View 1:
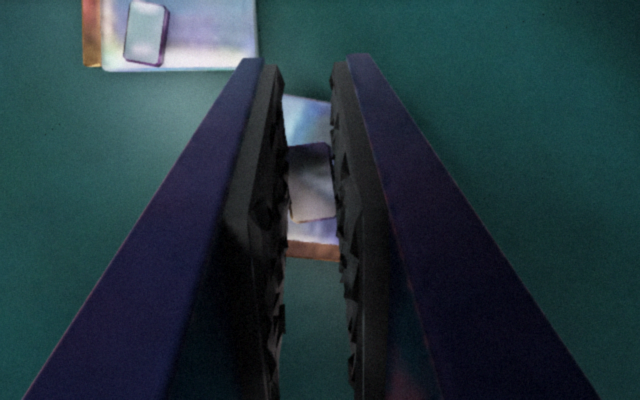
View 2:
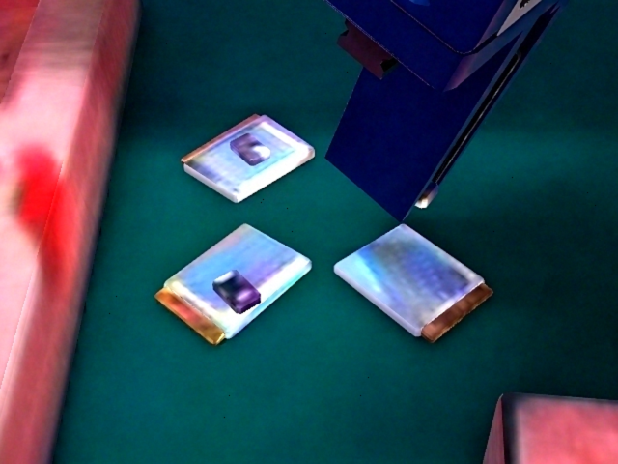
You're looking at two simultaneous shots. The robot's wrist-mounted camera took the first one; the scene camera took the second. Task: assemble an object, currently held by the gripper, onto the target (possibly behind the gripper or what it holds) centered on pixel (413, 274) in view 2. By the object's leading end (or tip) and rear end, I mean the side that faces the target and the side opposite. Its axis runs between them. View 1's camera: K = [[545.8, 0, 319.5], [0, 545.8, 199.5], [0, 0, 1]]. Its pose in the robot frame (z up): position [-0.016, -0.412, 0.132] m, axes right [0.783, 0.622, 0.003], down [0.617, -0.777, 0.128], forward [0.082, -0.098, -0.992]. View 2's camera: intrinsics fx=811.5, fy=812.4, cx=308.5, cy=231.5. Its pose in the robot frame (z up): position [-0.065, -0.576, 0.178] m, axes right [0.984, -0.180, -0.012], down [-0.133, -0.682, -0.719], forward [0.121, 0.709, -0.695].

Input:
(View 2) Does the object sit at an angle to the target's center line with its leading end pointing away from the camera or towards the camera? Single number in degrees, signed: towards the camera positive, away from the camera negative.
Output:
0
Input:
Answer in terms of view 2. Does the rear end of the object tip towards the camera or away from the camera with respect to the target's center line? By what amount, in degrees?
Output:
0°
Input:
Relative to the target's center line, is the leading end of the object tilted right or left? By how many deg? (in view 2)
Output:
Left, 1°
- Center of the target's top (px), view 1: (321,181)
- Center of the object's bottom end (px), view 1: (310,181)
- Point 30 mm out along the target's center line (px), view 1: (322,197)
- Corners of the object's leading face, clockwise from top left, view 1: (280,146), (329,140), (339,215), (291,222)
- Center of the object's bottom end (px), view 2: (409,190)
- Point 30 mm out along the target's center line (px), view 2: (422,197)
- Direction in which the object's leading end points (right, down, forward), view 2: [0.00, 0.72, 0.70]
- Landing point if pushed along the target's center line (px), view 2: (401,273)
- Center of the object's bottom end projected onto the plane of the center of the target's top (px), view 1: (312,168)
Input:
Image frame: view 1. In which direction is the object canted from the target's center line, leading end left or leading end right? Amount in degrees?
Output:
0°
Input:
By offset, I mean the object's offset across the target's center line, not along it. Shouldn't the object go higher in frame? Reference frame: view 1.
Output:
No
